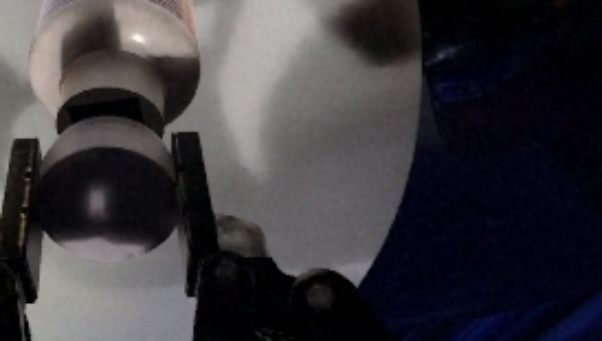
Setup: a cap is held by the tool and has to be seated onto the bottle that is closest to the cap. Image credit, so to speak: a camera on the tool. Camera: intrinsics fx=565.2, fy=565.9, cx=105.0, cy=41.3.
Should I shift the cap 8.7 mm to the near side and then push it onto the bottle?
Not yet. Tilt the cap's rear end 11 degrees to the far side, pivoting on its leading end. Then make that move, and slide it straight on.

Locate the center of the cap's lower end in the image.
x=109, y=168

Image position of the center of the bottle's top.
x=109, y=127

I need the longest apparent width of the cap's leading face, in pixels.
124

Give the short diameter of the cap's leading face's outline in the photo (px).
99

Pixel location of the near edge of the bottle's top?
x=112, y=86

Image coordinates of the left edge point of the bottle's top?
x=55, y=123

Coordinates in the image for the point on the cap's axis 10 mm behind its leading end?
x=108, y=191

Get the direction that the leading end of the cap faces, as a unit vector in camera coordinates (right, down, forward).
[0.03, -0.43, 0.90]

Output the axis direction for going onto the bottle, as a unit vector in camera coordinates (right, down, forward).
[0.06, -0.60, 0.80]

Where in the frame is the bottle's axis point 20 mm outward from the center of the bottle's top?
x=106, y=182

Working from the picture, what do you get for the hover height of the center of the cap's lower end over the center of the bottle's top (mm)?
7.9

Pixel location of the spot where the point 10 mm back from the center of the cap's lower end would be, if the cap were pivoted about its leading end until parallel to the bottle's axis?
x=107, y=196

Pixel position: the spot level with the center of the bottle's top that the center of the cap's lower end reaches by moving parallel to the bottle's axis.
x=110, y=148
